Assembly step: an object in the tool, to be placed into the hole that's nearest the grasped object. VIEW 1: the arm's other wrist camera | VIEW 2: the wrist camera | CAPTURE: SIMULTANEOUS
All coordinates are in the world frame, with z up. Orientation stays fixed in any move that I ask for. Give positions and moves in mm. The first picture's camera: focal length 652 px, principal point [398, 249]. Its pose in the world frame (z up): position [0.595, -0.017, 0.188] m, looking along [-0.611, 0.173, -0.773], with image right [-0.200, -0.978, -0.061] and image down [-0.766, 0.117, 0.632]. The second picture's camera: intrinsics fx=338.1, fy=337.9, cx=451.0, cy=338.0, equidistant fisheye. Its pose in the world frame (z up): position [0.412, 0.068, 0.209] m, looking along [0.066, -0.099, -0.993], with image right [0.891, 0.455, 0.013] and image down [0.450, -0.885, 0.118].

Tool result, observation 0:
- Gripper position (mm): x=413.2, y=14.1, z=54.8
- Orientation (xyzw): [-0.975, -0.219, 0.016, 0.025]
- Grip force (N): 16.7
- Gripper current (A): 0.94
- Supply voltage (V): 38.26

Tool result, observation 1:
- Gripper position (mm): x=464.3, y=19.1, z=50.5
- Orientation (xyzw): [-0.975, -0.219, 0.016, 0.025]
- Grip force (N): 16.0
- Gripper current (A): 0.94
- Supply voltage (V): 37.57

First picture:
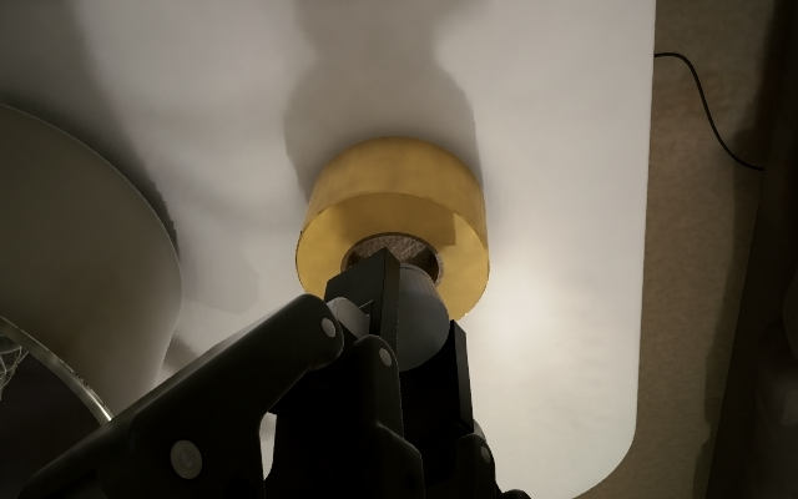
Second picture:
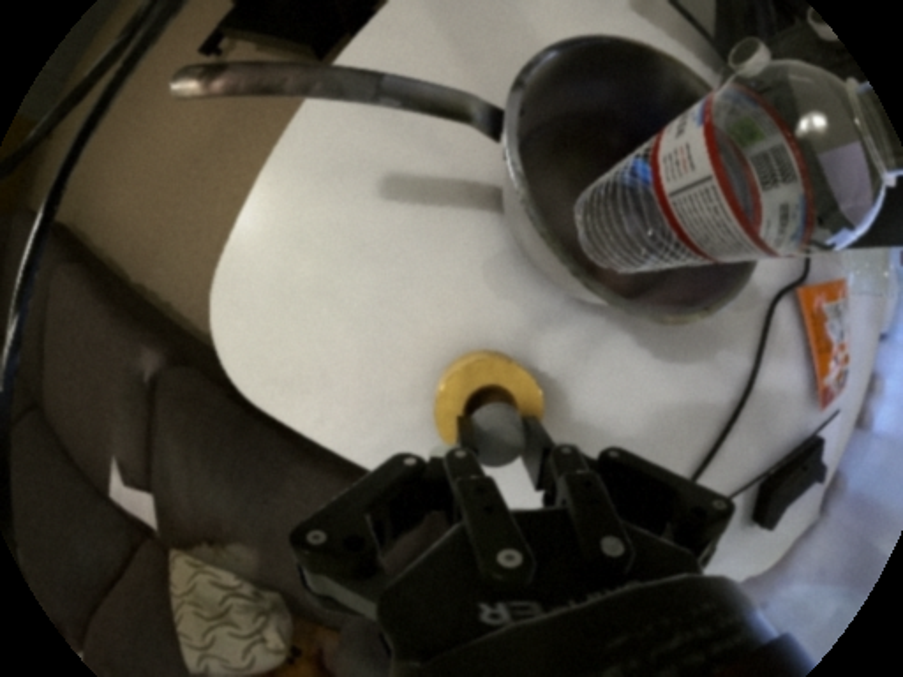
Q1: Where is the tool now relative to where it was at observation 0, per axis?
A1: x=51.1, y=5.0, z=-4.3
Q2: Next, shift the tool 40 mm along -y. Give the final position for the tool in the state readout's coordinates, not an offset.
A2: x=464.3, y=-20.9, z=50.5
